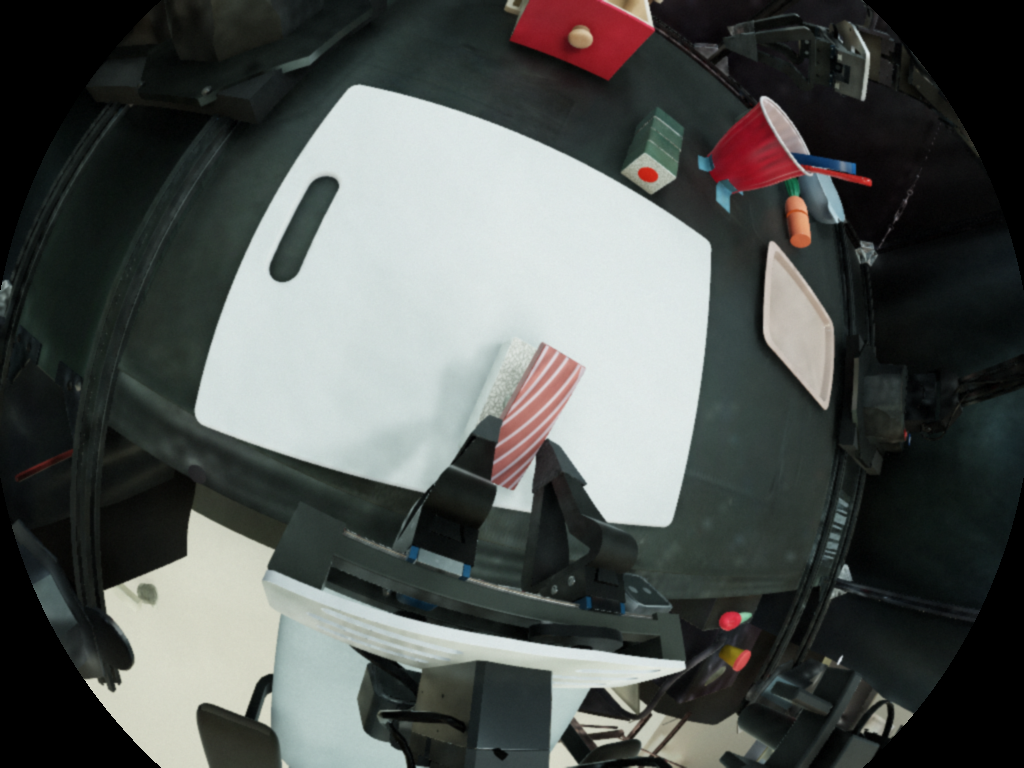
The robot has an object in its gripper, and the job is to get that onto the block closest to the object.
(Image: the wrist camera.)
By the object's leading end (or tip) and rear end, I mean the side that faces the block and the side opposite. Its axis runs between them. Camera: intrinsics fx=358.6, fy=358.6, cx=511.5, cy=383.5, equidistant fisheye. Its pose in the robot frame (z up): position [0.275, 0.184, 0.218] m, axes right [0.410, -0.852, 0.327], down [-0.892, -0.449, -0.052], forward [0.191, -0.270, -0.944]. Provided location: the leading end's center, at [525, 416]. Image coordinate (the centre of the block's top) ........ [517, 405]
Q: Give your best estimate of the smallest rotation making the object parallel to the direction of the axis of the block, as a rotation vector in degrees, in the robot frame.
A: [1, 20, 0]
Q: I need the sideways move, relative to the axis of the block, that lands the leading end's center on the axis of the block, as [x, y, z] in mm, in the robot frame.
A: [5.1, 2.2, 0.0]
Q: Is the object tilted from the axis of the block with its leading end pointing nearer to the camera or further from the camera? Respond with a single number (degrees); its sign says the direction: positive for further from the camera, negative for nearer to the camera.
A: +9
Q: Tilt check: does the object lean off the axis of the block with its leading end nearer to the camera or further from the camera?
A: further
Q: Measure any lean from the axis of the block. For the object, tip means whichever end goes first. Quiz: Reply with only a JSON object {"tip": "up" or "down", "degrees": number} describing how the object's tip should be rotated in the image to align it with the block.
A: {"tip": "down", "degrees": 18}
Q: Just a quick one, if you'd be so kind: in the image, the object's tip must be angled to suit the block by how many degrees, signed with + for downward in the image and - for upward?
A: +18°
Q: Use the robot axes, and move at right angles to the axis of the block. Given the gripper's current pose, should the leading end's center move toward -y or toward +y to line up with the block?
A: +y
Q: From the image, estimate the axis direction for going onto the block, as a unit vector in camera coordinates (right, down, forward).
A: [-0.33, 0.05, 0.94]
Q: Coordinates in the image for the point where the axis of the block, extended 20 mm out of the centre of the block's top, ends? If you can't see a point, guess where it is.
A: [530, 405]
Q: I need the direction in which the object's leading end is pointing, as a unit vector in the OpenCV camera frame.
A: [-0.15, -0.25, 0.96]
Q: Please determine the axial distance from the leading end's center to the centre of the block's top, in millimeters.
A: 14 mm
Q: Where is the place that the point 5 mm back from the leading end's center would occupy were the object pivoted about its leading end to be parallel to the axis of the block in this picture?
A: [529, 416]
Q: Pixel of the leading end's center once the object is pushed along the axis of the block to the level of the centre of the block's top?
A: [516, 415]
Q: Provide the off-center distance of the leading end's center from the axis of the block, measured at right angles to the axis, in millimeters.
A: 6 mm
